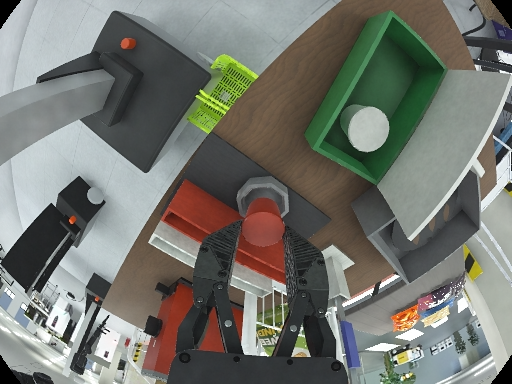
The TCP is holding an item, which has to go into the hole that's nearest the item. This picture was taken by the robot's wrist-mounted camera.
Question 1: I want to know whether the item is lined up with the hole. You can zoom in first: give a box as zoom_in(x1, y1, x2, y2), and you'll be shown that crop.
zoom_in(210, 140, 310, 240)
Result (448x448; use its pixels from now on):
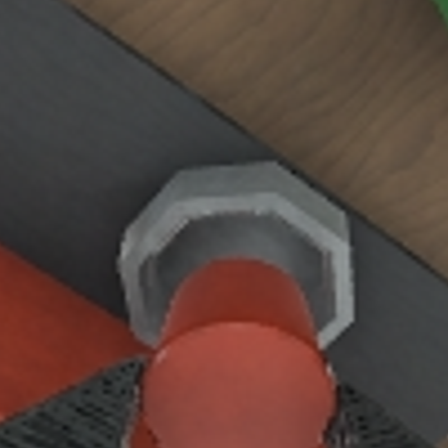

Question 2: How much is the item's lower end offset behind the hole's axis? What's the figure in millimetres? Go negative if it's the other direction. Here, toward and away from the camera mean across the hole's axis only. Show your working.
Leading end at x=239, y=316, hole at x=238, y=294
Gap along the axis ≈ 6.5 mm
Pushed straight in, it lands at x=239, y=300
Its miss has a component of 5.9 px away from the viewer
Scale that way ≈ 3.35 px/mm
Offset = 5.9 / 3.35 = 1.8 mm
=> +1.8

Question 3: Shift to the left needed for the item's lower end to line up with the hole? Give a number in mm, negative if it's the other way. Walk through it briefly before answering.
Leading end at x=239, y=316, hole at x=238, y=294
Gap along the axis ≈ 6.5 mm
Pushed straight in, it lands at x=239, y=300
Its miss has a component of 1.1 px to the right
Scale that way ≈ 4.21 px/mm
Offset = 1.1 / 4.21 = 0.3 mm
=> +0.3
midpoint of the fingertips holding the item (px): x=237, y=377
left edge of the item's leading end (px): x=170, y=315
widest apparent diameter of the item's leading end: 138 px
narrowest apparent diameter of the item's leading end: 115 px
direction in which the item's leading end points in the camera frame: [0.04, -0.47, 0.88]
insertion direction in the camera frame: [0.04, -0.55, 0.84]
